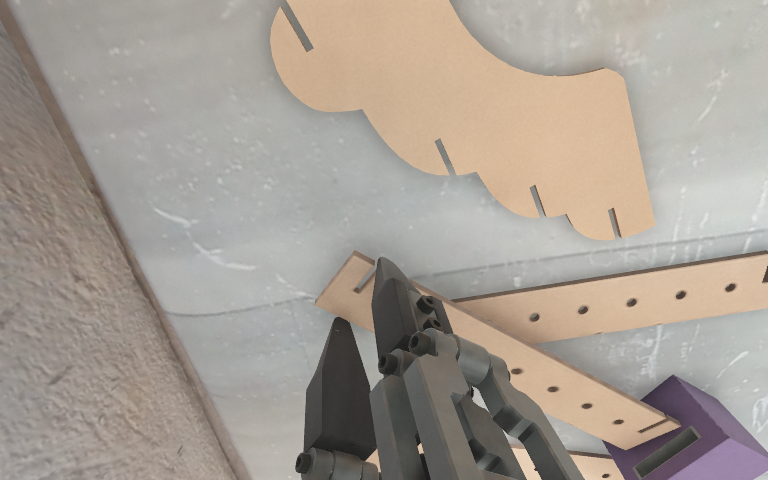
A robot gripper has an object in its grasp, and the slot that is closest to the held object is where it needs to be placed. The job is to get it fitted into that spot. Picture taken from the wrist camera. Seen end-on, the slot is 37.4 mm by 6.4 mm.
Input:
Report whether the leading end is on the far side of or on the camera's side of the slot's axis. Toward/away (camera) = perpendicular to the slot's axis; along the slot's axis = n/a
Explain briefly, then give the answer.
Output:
Leading end at (651, 436), slot at (665, 453)
Gap along the axis ≈ 3.7 mm
Pushed straight in, it lands at (655, 438)
Its miss has a component of 14.0 px away from the camera
Scale that way ≈ 2.0 px/mm
Offset = 14.0 / 2.0 = 7.0 mm
So: Far side

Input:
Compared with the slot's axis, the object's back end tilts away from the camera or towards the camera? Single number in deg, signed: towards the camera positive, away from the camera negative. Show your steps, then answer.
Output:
Leading end at (651, 436)
50 mm back along its center line: (587, 404)
If it were straight, that would be at (586, 405)
The difference has a component of 0.3 px towards the camera
At about 1.73 px/mm, that's 0.3 / 1.73 = 0.2 mm
Its back end leans asin(0.2 / 50) = 0° that way
So: 0

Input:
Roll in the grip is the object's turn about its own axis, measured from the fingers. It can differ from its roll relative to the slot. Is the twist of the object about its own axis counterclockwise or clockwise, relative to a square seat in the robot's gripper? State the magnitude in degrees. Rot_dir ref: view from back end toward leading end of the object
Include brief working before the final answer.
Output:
Across its leading end, its midline runs from (624, 447) to (680, 423)
Square in the fingers, that would run from (627, 453) to (676, 417)
So it's rolled about 11° clockwise
So: Clockwise, 11°

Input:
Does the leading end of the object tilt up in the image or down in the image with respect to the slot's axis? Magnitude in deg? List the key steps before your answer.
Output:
Leading end at (651, 436)
50 mm back along its center line: (587, 404)
If it were straight, that would be at (586, 405)
The difference has a component of 0.7 px up in the image
At about 1.99 px/mm, that's 0.7 / 1.99 = 0.4 mm
Its back end leans asin(0.4 / 50) = 0° that way
So: 0°

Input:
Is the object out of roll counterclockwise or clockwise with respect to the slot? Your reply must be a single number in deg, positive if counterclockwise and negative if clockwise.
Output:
-11

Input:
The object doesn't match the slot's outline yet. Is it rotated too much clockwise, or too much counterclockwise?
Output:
It's rotated too much clockwise.
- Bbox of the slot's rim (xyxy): [634, 427, 698, 478]
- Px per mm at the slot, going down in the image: 1.9
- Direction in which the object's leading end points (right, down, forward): [0.84, 0.46, 0.28]
